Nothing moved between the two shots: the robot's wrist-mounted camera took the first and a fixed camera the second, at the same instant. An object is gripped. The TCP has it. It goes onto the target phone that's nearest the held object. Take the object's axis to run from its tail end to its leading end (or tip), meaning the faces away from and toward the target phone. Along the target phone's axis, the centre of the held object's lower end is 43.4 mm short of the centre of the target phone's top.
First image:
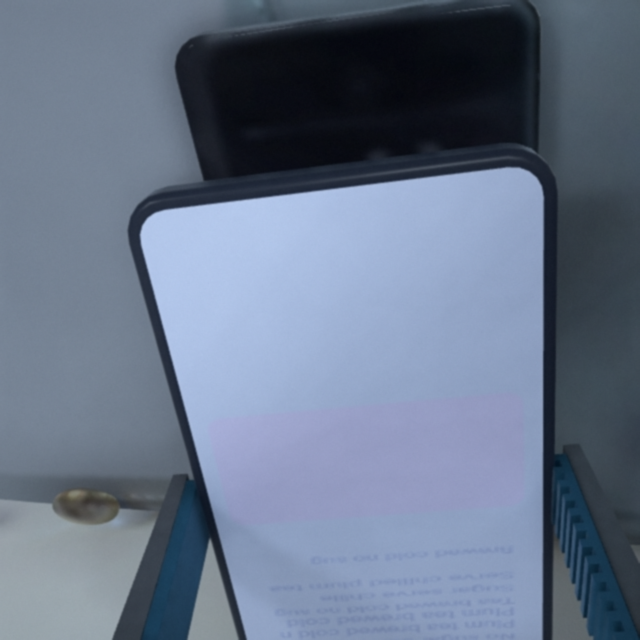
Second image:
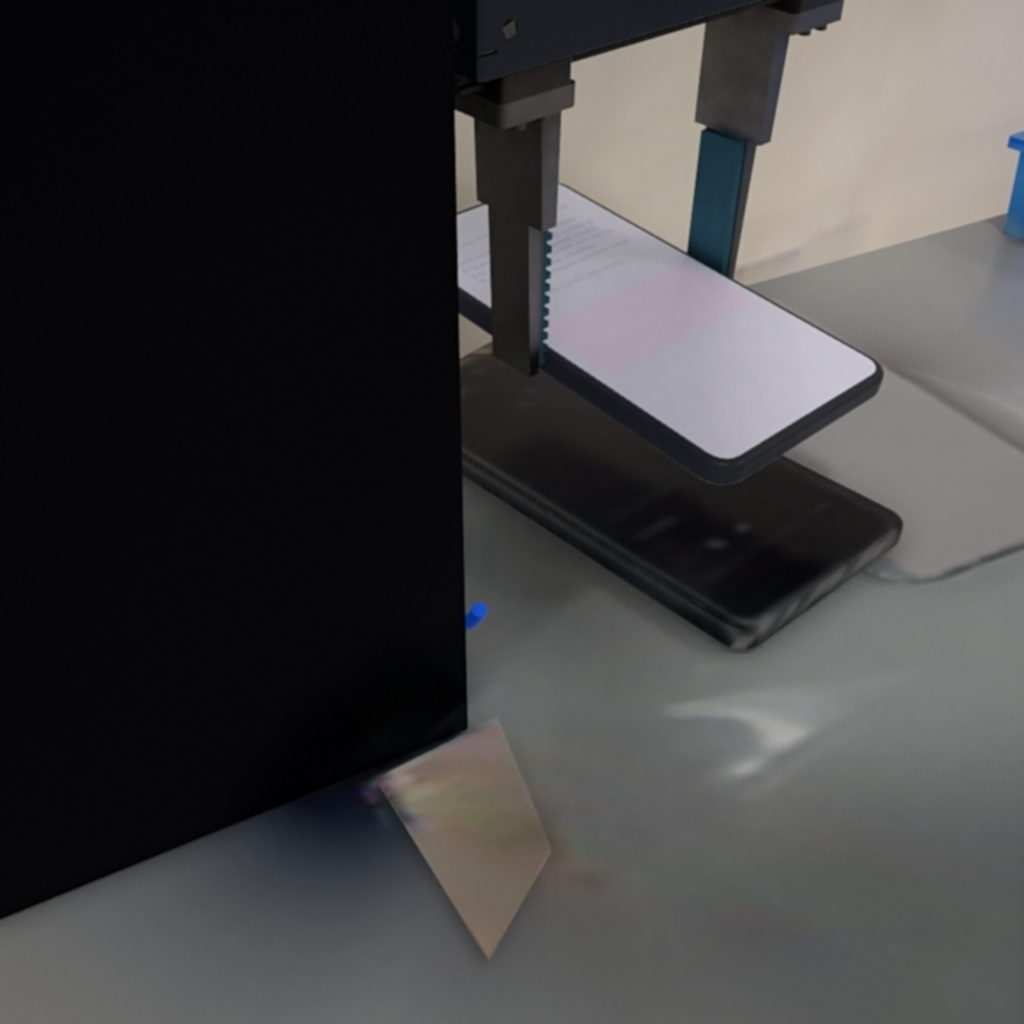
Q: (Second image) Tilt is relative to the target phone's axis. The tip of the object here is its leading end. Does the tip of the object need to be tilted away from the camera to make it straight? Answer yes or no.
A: no

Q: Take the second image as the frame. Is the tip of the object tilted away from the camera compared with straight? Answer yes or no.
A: yes

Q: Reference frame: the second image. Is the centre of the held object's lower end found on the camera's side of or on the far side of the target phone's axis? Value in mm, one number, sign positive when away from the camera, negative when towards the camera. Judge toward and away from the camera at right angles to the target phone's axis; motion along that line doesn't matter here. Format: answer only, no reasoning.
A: +10.4

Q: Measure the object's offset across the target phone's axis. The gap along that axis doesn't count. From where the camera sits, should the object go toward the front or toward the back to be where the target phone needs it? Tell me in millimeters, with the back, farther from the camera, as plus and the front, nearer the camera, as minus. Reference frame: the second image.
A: -10.4 mm

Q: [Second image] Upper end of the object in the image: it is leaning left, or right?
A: right

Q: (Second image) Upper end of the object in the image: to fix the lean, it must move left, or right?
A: left

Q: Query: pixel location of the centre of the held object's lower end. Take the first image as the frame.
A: [372, 476]

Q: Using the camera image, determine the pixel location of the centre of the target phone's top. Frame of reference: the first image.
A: [390, 344]

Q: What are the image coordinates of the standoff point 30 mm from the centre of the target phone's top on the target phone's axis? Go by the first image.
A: [396, 412]

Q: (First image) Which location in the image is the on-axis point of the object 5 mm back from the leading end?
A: [373, 490]

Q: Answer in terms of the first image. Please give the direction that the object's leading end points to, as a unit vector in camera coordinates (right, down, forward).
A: [0.05, -0.44, 0.90]

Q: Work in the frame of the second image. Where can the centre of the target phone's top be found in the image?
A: [618, 450]

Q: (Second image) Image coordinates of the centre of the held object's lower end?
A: [622, 321]

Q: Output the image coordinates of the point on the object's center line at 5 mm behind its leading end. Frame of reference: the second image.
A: [624, 308]

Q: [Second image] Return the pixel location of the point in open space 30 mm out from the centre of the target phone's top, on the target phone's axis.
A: [623, 374]

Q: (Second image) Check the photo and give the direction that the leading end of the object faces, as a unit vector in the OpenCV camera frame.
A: [-0.08, 0.74, 0.67]

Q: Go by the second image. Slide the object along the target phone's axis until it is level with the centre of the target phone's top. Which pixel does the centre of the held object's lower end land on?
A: [615, 433]

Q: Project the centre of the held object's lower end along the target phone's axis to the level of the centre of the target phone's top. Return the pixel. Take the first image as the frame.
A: [368, 368]

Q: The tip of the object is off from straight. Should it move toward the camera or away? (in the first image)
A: toward
